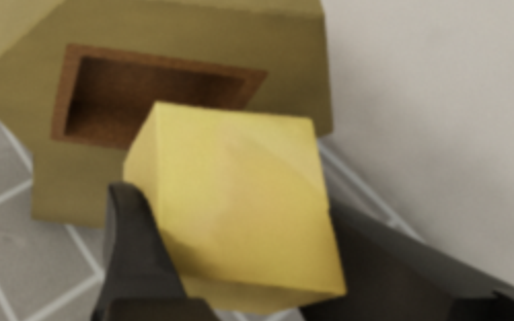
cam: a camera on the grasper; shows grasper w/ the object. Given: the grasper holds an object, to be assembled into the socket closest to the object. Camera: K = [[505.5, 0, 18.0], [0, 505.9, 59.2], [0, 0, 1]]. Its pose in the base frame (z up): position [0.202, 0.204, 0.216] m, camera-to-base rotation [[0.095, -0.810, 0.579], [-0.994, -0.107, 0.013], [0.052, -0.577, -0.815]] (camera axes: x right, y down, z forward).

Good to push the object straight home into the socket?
Not yet. Tilt the object's rear end 3.5° closer to the camera, pivoting on its leading end. Move the object 14.5 mm left. Then slide it straight in.
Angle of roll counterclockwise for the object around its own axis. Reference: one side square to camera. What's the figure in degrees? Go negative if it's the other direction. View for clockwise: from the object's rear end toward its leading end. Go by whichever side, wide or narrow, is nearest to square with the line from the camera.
-21.7
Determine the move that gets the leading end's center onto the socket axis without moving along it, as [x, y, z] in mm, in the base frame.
[0.4, 13.4, -5.6]
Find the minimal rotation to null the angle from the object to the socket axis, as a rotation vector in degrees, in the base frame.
[0, 3, -2]
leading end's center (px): (206,140)
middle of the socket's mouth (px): (145,110)
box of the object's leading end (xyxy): [121, 99, 316, 173]
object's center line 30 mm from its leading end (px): (221,272)
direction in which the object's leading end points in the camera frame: [0.10, -0.84, 0.53]
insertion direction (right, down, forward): [0.12, -0.81, 0.58]
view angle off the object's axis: 66.2°
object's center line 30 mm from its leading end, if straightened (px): (220,270)
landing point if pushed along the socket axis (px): (203,106)
